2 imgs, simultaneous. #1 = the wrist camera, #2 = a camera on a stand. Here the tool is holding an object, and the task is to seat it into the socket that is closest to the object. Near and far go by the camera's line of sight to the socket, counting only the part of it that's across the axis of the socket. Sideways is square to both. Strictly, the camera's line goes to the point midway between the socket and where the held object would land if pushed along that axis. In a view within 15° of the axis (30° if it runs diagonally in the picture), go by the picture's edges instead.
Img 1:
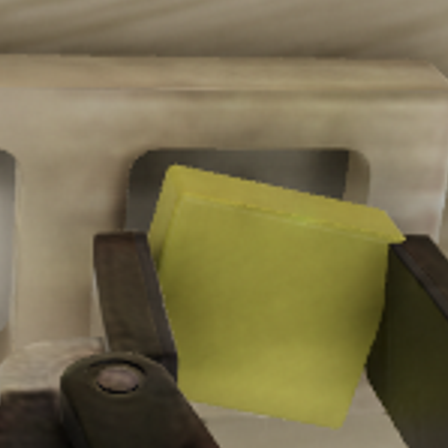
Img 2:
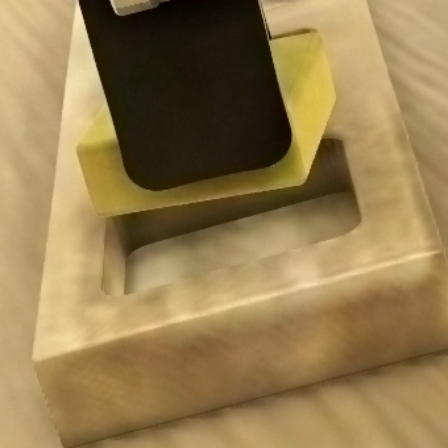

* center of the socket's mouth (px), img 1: [241, 261]
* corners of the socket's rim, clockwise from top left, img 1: [130, 147], [374, 149], [343, 366], [113, 369]
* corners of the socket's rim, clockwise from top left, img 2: [106, 197], [342, 131], [364, 229], [100, 301]
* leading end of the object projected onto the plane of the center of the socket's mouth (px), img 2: [235, 207]
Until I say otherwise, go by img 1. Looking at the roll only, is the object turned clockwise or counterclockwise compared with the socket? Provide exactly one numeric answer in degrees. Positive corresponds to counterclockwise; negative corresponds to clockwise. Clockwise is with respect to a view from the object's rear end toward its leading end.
-11
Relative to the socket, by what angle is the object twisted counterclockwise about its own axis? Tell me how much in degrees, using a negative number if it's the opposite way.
-11
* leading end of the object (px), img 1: [248, 279]
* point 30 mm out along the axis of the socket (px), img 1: [297, 377]
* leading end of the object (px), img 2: [220, 158]
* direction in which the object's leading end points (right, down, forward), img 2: [0.27, 0.90, 0.34]
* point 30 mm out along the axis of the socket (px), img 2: [164, 16]
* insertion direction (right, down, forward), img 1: [-0.10, -0.34, 0.94]
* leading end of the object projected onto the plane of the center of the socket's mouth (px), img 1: [235, 254]
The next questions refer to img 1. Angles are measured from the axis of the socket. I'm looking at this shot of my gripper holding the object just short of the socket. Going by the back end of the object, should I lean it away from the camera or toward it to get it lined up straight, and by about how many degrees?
Away from the camera, 3°
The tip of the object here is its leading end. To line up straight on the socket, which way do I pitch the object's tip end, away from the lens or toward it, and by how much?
Toward the lens, 3°
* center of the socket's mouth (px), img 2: [226, 212]
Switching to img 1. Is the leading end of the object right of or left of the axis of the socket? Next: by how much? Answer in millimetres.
0 mm
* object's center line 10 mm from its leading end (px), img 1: [263, 314]
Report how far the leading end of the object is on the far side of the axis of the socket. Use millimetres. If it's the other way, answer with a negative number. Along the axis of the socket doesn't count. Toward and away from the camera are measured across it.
-2
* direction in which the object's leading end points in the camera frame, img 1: [-0.06, -0.30, 0.95]
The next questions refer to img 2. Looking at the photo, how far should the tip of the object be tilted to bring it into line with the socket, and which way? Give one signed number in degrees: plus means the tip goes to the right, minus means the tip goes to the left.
2°
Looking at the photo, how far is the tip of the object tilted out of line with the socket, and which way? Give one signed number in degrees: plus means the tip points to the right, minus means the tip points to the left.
-2°
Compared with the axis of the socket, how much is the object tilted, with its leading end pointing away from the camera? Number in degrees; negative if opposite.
-2
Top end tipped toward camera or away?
away
